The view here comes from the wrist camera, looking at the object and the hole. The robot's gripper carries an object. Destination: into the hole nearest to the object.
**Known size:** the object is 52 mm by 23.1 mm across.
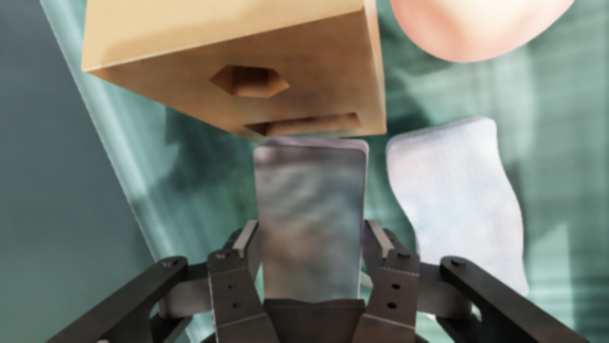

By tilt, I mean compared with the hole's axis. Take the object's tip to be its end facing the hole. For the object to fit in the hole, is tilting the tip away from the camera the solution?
Yes

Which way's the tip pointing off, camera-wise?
Toward the camera.

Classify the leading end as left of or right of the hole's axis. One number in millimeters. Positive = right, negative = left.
4

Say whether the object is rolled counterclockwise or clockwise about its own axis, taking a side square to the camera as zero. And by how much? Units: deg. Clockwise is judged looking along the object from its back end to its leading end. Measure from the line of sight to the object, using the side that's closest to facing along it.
Counterclockwise, 13.4°

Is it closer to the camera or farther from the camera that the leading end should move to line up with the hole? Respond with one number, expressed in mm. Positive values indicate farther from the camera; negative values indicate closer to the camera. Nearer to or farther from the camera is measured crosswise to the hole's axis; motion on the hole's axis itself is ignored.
2
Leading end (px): (312, 142)
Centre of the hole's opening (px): (303, 126)
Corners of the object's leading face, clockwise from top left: (253, 145), (271, 135), (367, 139), (364, 151)
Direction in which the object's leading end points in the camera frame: [-0.01, -0.94, -0.33]
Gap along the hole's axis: 8 mm
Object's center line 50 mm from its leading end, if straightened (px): (313, 250)
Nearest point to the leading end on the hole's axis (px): (303, 143)
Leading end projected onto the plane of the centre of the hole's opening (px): (311, 125)
